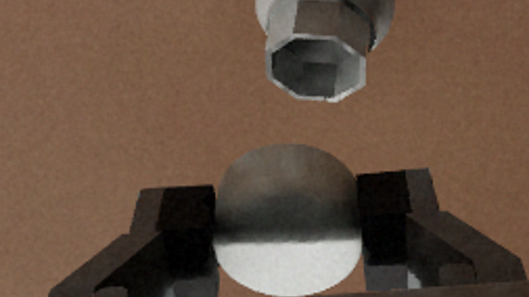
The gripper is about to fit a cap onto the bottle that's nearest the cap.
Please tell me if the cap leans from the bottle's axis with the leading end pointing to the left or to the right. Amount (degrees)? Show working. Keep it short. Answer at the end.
Leading end at [288, 198]
10 mm back along its center line: [287, 231]
If it were straight, that would be at [282, 240]
The difference has a component of 3.9 px to the right
At about 5.02 px/mm, that's 3.9 / 5.02 = 0.8 mm
Its tail end leans asin(0.8 / 10) = 5° that way, so its leading end points to the left
Answer: Left, 5 degrees
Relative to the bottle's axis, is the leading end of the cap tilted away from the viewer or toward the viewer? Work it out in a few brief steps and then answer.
If it were straight, the cap would be seen about 57° from end-on
It's seen about 42° from end-on
Its tail end leans 57 - 42 = 15° toward the viewer, so its leading end points away from the viewer
Answer: Away
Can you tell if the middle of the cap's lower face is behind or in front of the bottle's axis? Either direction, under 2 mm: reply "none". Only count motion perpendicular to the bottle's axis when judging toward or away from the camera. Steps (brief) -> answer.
Leading end at [288, 198], bottle at [315, 69]
Gap along the axis ≈ 33.1 mm
Pushed straight on, it lands at [307, 76]
Its miss has a component of 8.8 px away from the viewer
Scale that way ≈ 2.85 px/mm
Offset = 8.8 / 2.85 = 3.1 mm
Answer: Behind
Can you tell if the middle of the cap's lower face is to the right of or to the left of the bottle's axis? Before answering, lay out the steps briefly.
Leading end at [288, 198], bottle at [315, 69]
Gap along the axis ≈ 33.1 mm
Pushed straight on, it lands at [307, 76]
Its miss has a component of 6.9 px to the left
Scale that way ≈ 4.41 px/mm
Offset = 6.9 / 4.41 = 1.6 mm
Answer: Left
